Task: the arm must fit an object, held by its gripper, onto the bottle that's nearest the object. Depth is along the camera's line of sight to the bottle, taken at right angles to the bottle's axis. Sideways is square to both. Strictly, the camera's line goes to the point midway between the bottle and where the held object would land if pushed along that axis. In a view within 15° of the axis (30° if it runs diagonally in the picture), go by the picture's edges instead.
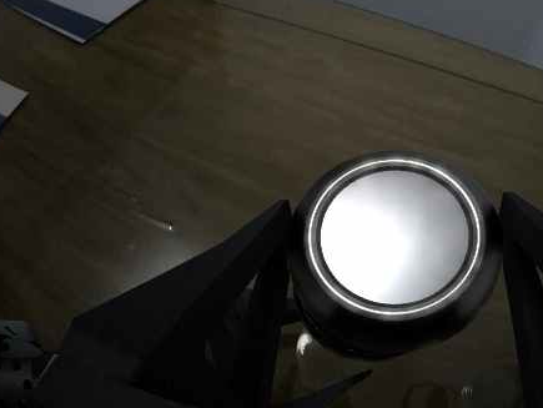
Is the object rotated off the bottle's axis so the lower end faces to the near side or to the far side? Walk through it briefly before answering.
Lower end at [394, 247]
10 mm back along its center line: [394, 235]
If it were straight, that would be at [403, 233]
The difference has a component of 5.1 px to the near side
At about 3.09 px/mm, that's 5.1 / 3.09 = 1.7 mm
Its upper end leans asin(1.7 / 10) = 10° that way, so its lower end points to the far side
=> Far side
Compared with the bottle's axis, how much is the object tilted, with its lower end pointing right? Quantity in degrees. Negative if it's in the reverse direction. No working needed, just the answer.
10
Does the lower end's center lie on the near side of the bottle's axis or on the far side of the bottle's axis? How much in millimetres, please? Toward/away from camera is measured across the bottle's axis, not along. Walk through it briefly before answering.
Lower end at [394, 247], bottle at [374, 281]
Gap along the axis ≈ 31.3 mm
Pushed straight on, it lands at [375, 281]
Its miss has a component of 0.8 px to the far side
Scale that way ≈ 2.45 px/mm
Offset = 0.8 / 2.45 = 0.3 mm
=> Far side, 0.3 mm
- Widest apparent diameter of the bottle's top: 161 px
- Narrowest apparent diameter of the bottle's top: 143 px
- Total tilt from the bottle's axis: 14 degrees
